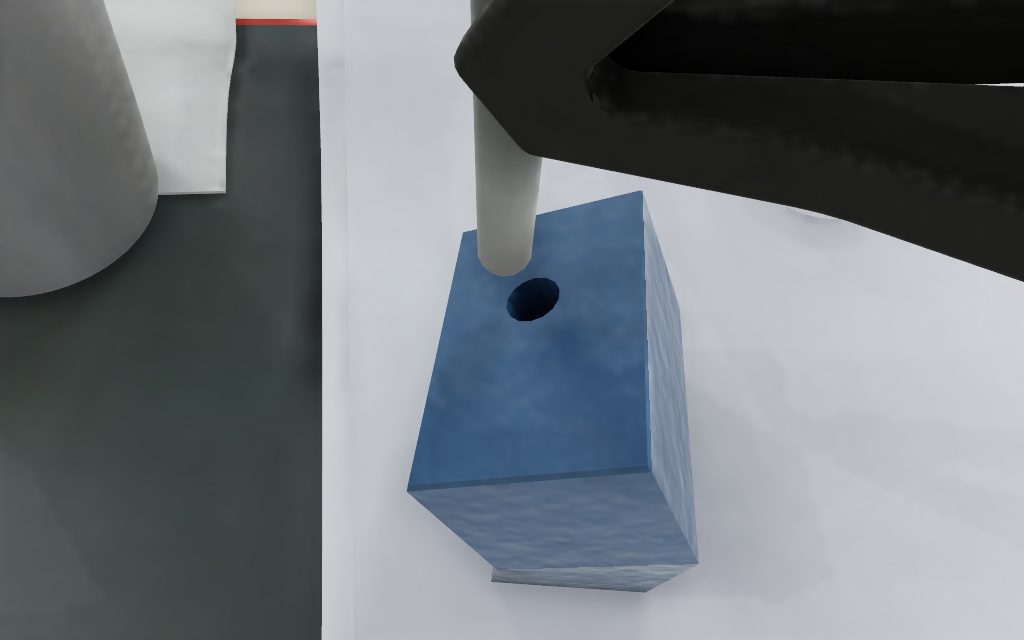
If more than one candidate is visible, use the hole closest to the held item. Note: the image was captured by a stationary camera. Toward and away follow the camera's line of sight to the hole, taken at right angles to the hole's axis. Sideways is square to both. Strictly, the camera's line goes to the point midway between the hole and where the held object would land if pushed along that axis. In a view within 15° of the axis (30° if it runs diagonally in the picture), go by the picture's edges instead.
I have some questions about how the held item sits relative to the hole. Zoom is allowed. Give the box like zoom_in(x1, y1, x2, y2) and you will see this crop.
zoom_in(290, 100, 580, 390)
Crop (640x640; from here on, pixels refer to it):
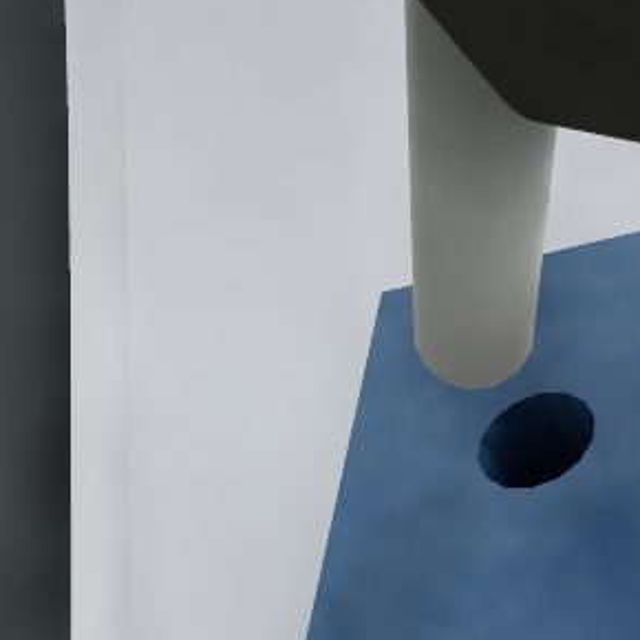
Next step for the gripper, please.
Tilt the held item's back end 16 degrees left and 24 degrees away from the camera, pivoting on its leading end. Shift the held item 2.6 mm towards the camera. Then slide it straight in.
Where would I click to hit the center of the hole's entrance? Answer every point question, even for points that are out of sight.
(535, 439)
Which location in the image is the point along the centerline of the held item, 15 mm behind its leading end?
(478, 227)
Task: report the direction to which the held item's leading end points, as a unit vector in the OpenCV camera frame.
[-0.03, 0.42, 0.91]
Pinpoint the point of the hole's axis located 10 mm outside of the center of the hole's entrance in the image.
(488, 355)
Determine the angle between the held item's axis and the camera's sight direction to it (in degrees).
31
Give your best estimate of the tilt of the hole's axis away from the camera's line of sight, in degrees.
47
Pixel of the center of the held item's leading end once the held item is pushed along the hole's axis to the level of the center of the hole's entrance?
(519, 423)
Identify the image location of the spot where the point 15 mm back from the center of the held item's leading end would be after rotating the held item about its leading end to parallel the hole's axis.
(390, 196)
